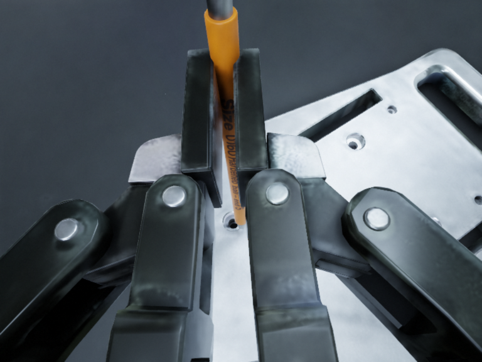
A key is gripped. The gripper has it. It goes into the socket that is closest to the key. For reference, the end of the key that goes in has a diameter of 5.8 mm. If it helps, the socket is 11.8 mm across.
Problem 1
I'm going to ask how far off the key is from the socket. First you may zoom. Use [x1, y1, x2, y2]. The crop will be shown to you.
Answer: [180, 180, 280, 280]
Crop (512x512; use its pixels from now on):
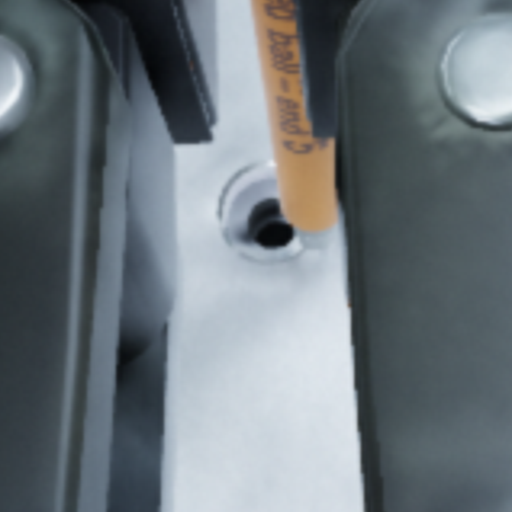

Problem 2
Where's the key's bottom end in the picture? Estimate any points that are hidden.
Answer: (317, 235)

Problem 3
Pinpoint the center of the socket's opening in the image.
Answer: (270, 211)

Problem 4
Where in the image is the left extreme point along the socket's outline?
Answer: (221, 212)

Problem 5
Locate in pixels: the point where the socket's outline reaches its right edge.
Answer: (318, 211)

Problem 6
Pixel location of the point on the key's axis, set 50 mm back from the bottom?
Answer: (297, 51)

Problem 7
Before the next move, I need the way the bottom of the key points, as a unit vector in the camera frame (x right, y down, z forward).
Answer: [0.04, 0.47, 0.88]

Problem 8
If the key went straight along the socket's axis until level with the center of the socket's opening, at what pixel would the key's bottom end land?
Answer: (318, 240)

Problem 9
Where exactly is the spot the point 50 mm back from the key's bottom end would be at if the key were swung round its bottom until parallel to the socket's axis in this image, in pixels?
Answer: (303, 120)

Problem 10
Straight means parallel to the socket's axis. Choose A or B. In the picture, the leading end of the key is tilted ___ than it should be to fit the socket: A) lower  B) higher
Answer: A

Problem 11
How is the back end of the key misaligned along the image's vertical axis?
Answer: Tilted up

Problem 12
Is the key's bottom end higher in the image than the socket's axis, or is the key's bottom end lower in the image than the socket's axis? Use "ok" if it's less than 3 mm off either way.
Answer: Lower

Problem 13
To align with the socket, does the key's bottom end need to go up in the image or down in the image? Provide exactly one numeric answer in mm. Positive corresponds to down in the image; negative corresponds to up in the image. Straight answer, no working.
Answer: -3.6

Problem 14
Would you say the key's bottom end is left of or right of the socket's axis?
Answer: Right

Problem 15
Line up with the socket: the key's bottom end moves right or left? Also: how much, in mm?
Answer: Left, 5.9 mm

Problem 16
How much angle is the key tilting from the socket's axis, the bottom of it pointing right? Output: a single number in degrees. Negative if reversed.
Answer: 1

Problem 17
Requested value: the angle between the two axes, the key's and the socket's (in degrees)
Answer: 8°
